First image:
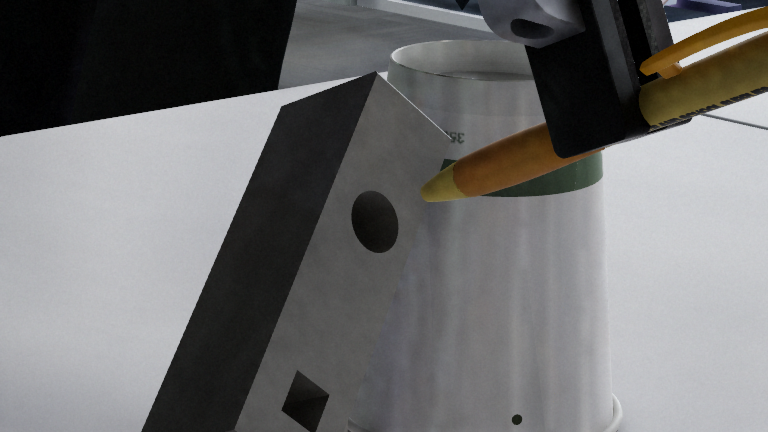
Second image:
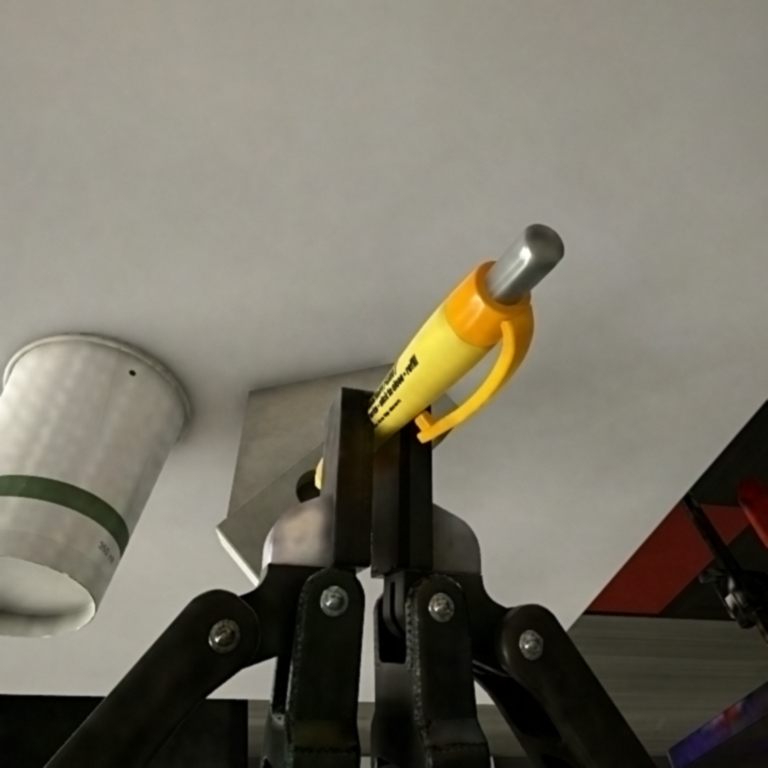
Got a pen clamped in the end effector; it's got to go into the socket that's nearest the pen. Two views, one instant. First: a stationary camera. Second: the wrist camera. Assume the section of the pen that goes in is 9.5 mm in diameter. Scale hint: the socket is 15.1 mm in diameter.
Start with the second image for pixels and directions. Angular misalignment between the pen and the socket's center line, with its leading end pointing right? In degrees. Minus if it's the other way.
-6
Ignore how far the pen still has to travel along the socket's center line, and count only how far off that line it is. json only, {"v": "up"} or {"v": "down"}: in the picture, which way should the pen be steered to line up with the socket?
{"v": "up"}
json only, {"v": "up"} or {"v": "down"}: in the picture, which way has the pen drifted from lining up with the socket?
{"v": "down"}
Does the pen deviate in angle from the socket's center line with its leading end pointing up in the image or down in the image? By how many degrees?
up, 3 degrees
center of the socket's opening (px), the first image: (375, 221)
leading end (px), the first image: (427, 193)
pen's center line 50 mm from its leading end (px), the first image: (571, 137)
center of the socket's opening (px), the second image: (316, 489)
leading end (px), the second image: (321, 483)
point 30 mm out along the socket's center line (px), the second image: (324, 465)
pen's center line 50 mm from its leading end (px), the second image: (359, 442)
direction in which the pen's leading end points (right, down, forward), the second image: [-0.29, 0.36, 0.89]
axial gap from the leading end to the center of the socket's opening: 19.0 mm
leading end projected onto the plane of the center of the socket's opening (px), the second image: (316, 497)
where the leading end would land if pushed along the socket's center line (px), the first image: (371, 210)
